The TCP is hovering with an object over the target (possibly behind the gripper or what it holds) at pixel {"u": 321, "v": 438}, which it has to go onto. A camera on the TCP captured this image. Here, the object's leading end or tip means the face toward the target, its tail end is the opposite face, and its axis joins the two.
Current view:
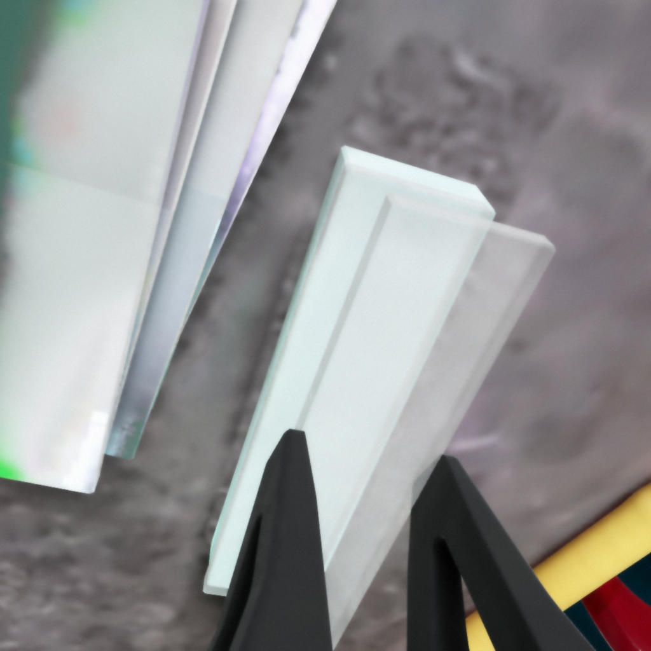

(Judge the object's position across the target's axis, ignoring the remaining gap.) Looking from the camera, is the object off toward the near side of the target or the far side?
Near side
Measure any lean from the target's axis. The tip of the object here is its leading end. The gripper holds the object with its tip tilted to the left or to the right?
The tip is tilted to the left.
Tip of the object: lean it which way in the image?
Right
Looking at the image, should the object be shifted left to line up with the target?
Yes
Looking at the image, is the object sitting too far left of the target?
No
